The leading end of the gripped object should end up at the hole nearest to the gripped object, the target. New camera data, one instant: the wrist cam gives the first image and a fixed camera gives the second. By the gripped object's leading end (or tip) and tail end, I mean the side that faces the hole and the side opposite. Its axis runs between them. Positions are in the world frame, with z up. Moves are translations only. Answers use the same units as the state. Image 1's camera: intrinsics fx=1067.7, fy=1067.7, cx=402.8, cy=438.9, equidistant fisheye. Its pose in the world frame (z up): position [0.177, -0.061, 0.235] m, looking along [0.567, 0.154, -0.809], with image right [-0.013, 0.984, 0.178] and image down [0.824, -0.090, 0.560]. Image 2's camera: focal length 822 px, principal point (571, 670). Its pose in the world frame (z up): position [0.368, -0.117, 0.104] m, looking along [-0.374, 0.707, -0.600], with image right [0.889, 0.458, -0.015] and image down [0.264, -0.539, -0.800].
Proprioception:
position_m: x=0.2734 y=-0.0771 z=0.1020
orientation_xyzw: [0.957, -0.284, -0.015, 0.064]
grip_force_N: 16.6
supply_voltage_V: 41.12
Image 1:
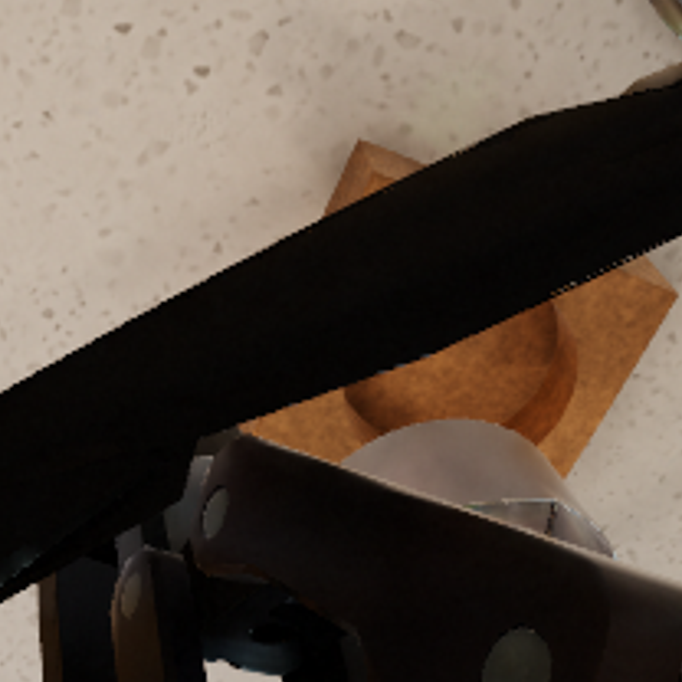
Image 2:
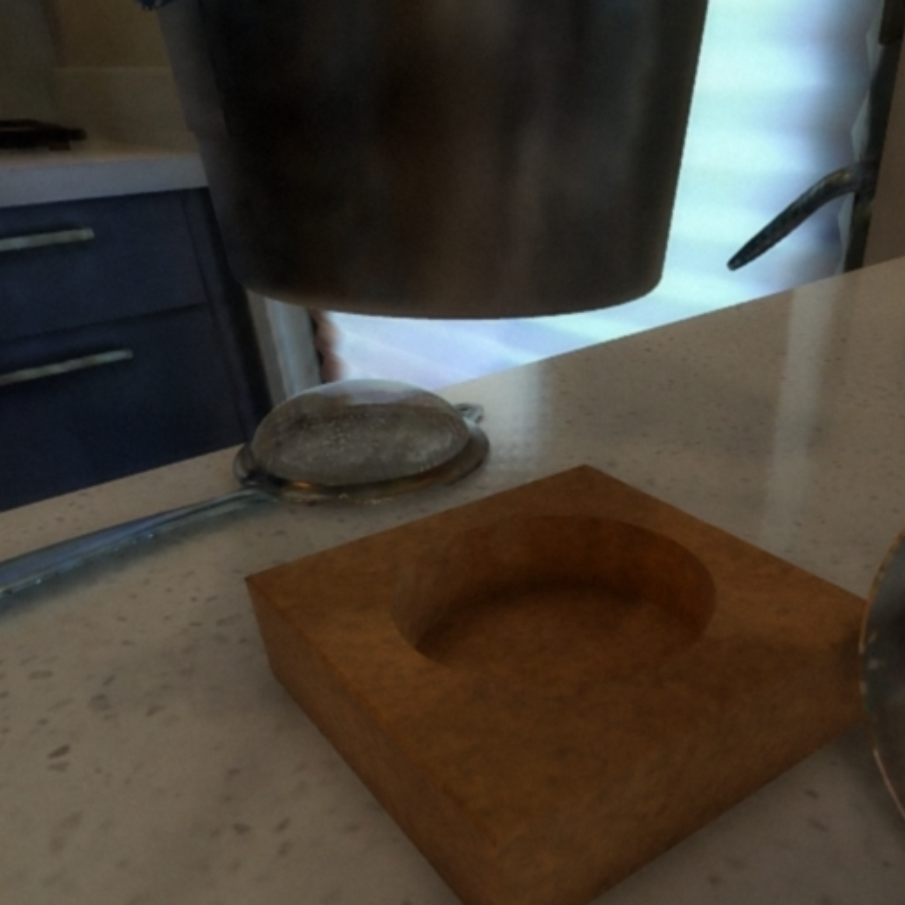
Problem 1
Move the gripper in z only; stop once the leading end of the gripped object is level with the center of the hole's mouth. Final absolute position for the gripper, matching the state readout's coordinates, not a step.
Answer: x=0.2734 y=-0.0771 z=0.0481

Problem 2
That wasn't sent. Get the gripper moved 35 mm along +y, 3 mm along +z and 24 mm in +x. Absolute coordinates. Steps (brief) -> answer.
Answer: Now at x=0.2734 y=-0.0771 z=0.1020
Move by x=0.0240 y=0.0350 z=0.0030
x: 0.2734 + 0.0240 = 0.2974
y: -0.0771 + 0.0350 = -0.0421
z: 0.1020 + 0.0030 = 0.1050
So: x=0.2974 y=-0.0421 z=0.1050
